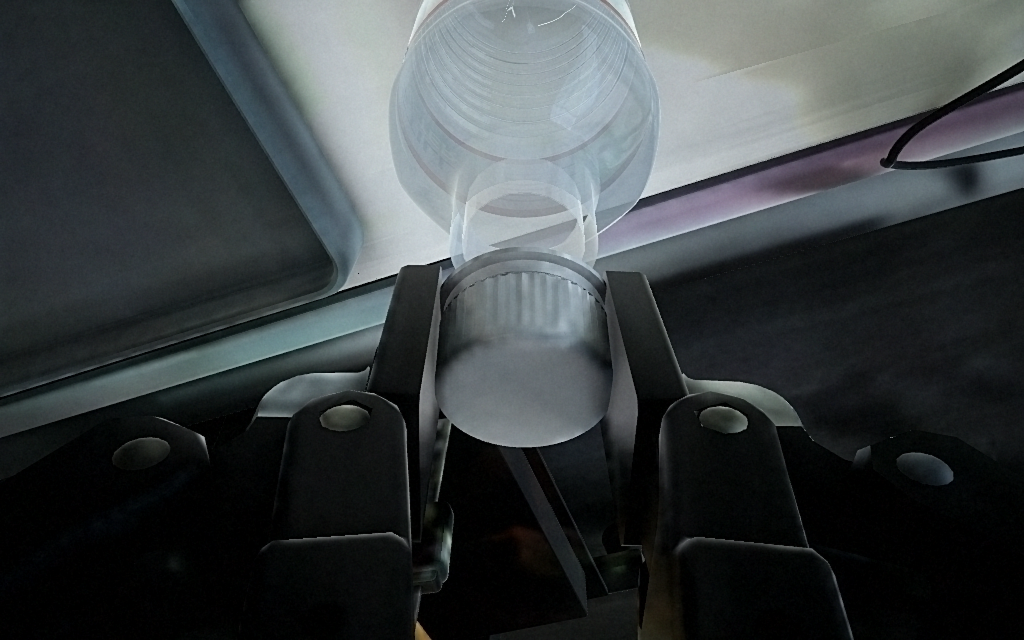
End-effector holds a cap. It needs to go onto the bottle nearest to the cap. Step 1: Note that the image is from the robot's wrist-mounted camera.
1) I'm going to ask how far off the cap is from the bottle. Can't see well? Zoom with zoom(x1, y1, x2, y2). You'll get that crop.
zoom(280, 50, 720, 490)
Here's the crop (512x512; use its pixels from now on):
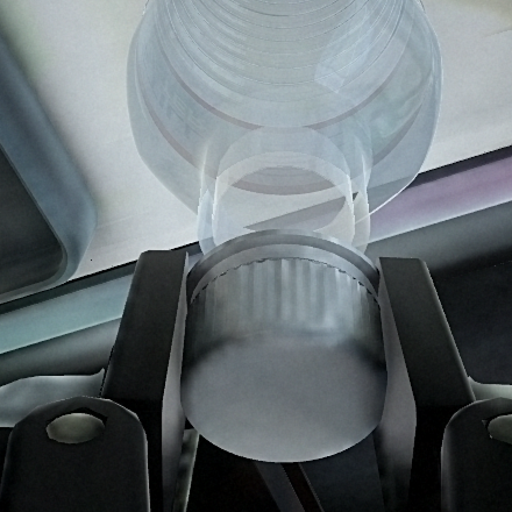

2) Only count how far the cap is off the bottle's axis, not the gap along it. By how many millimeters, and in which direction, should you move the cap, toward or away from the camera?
5 mm away from the camera

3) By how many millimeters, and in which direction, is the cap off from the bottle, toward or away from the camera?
5 mm toward the camera

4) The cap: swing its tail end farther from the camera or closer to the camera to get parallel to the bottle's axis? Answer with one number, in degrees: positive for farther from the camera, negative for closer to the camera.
-8

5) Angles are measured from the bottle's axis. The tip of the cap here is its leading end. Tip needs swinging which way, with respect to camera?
Away from the camera.

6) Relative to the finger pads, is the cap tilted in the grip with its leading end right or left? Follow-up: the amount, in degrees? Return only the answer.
0°

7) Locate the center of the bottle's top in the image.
[283, 229]

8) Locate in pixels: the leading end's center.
[284, 306]

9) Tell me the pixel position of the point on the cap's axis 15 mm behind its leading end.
[284, 394]

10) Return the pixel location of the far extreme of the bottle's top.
[282, 287]

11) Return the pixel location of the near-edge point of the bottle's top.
[283, 165]

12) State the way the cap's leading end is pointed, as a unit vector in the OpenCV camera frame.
[0.00, -0.71, 0.70]

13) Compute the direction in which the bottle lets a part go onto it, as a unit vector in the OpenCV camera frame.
[0.02, -0.61, 0.79]

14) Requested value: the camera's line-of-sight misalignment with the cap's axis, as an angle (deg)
45°

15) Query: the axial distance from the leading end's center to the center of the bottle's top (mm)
26 mm

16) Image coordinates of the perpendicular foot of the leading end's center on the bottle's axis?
[282, 334]

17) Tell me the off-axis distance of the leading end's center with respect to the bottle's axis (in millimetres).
5 mm
